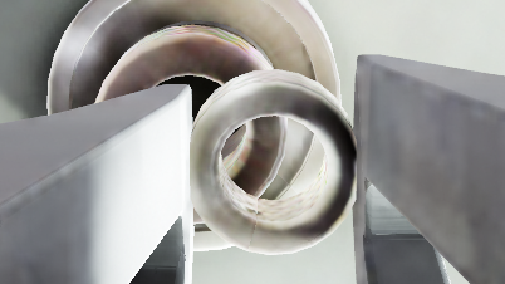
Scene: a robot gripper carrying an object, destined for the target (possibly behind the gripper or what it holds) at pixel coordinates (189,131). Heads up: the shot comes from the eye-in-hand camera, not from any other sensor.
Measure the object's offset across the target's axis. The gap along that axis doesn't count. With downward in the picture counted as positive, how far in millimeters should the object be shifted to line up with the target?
-1 mm

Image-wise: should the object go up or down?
Up

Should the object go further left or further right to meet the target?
left

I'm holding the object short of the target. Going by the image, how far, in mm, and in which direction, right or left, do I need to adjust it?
8 mm, left
